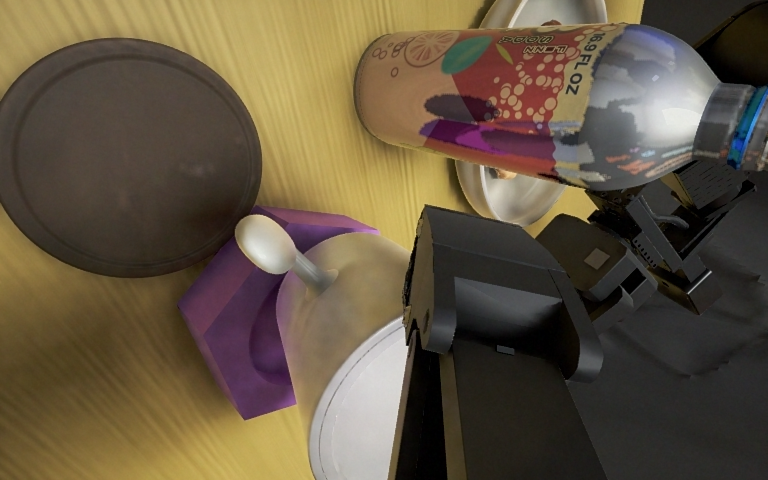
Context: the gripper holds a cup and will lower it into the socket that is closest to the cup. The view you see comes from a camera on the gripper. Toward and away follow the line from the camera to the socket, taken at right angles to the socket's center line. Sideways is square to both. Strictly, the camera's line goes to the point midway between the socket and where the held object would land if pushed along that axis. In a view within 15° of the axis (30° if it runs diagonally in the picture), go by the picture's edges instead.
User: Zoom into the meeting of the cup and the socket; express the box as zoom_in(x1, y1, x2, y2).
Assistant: zoom_in(140, 80, 540, 480)
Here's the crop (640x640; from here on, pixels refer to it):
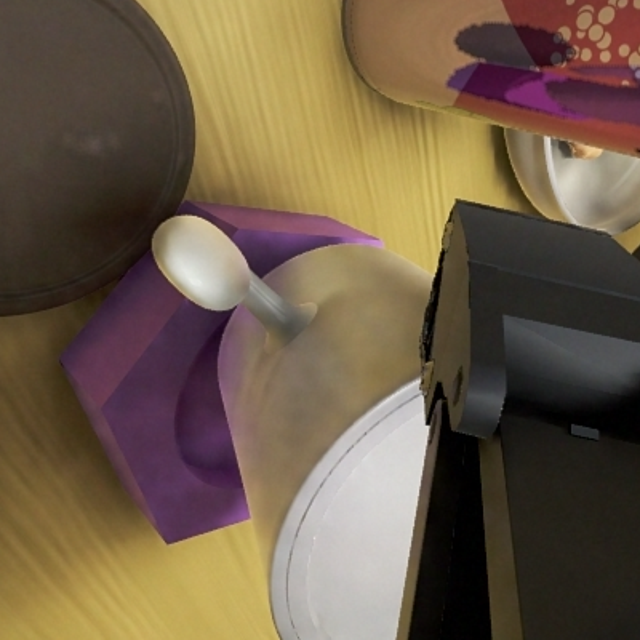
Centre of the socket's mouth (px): (282, 384)
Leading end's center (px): (335, 349)
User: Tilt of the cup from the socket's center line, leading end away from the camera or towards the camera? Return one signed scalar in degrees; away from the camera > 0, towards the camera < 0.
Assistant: 18
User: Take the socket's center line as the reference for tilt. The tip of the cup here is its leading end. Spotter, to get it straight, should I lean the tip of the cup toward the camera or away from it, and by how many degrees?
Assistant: Toward the camera, 18°
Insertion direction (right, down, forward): [-0.69, -0.32, 0.65]
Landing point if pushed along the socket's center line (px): (308, 331)
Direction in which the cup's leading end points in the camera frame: [-0.39, -0.32, 0.87]
